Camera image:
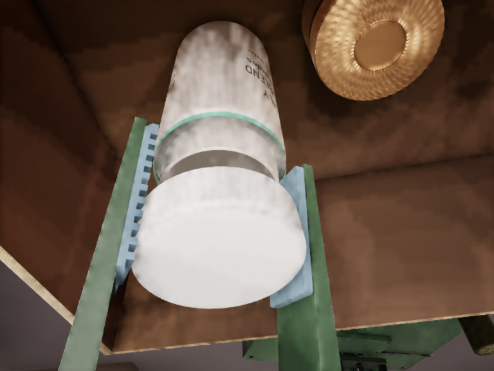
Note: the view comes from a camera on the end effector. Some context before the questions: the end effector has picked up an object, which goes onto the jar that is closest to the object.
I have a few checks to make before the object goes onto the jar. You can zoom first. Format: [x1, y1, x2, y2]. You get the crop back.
[120, 110, 350, 340]
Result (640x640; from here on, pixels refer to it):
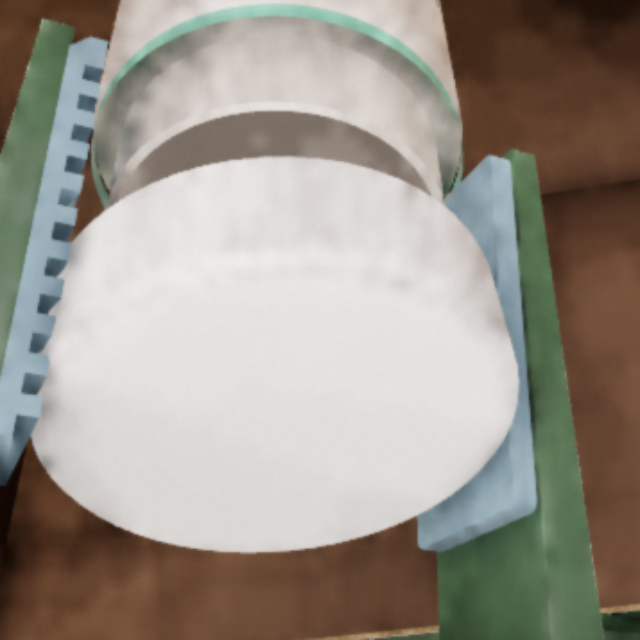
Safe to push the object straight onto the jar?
No. Swing the object's tail end 4° to the left, pivoting on its leading end. Shift the object 1.9 mm away from the viewer. Then slide it straight on.
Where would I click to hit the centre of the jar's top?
(277, 237)
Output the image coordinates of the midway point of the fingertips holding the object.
(276, 149)
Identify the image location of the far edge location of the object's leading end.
(270, 446)
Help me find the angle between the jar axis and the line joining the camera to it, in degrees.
45°
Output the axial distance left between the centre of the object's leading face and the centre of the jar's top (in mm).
15.3 mm
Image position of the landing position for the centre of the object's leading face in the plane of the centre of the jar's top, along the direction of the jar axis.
(275, 226)
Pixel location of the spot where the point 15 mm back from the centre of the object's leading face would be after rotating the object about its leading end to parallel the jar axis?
(270, 430)
